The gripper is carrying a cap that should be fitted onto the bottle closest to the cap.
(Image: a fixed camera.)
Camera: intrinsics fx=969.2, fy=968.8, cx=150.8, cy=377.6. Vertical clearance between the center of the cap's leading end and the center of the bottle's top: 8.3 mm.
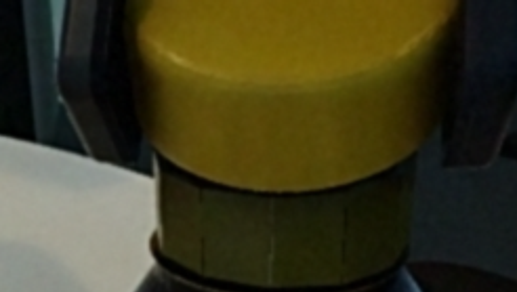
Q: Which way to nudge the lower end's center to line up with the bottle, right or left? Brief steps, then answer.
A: Lower end at (289, 89), bottle at (282, 149)
Gap along the axis ≈ 8.3 mm
Pushed straight on, it lands at (287, 150)
Its miss has a component of 4.8 px right
Scale that way ≈ 7.3 px/mm
Offset = 4.8 / 7.3 = 0.7 mm
So: left

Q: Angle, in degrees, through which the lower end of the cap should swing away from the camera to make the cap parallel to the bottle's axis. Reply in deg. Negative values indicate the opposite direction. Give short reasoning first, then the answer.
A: If it were straight, the cap would be seen about 75° from end-on
It's seen about 52° from end-on
Its top leans 75 - 52 = 23° towards the camera, so its lower end points away from the camera
So: -23

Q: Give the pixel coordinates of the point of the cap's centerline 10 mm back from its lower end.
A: (288, 23)

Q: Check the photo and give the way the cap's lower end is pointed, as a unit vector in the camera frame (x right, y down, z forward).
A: [0.12, 0.59, 0.80]

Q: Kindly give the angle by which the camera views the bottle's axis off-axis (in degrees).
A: 72°

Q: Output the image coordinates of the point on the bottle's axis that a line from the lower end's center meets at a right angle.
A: (284, 88)
